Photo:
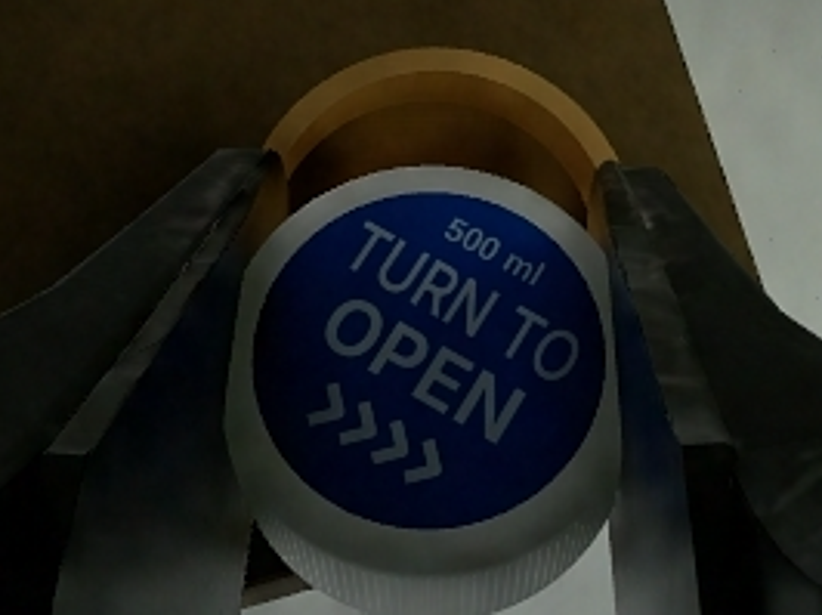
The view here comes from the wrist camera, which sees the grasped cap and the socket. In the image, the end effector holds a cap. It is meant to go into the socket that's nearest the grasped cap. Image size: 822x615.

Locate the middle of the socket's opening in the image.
(441, 235)
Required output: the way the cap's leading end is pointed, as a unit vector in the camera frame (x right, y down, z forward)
[0.00, 0.51, 0.86]
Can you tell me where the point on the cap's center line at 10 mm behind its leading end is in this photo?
(430, 375)
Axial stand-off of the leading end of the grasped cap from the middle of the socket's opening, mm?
19 mm
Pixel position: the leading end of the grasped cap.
(432, 419)
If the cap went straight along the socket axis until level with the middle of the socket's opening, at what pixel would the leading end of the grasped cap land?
(414, 454)
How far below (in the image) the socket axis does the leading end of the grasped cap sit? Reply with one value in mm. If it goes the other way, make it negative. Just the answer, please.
20
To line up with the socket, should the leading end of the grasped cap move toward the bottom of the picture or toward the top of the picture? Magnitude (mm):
20 mm up
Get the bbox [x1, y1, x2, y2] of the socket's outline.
[264, 70, 614, 413]
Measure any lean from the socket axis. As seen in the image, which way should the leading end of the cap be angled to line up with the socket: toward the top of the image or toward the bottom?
top
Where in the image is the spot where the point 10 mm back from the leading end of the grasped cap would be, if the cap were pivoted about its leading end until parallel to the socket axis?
(443, 398)
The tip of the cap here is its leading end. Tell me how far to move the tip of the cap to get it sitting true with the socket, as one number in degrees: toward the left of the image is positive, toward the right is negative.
5.4°
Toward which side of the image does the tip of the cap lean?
Right
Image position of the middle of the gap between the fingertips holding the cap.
(436, 144)
